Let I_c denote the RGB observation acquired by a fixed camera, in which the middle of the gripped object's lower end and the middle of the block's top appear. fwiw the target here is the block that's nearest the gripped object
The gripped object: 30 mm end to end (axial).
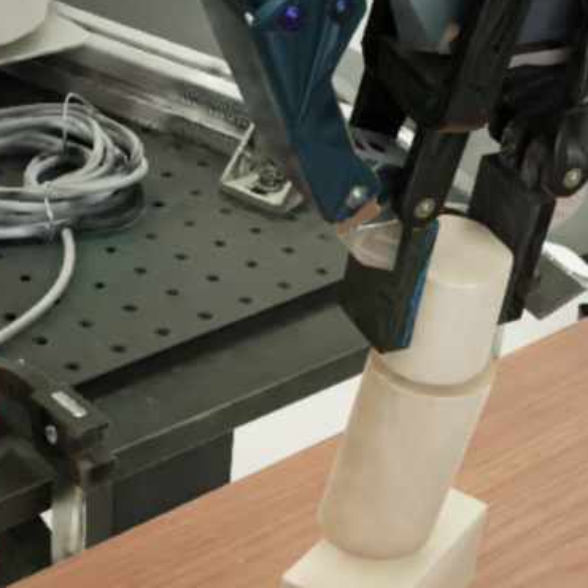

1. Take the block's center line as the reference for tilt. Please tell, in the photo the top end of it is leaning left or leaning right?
right

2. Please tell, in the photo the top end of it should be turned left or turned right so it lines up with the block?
left

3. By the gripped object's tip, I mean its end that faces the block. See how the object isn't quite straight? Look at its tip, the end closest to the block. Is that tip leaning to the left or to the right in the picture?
Left

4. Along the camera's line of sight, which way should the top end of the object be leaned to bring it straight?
Away from the camera

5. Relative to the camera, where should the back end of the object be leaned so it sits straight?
Away from the camera

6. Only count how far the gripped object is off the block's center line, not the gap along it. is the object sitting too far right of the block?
no

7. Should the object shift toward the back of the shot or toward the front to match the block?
Toward the front

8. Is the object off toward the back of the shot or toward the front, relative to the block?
Toward the back

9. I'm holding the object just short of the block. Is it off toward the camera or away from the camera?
It's off away from the camera.
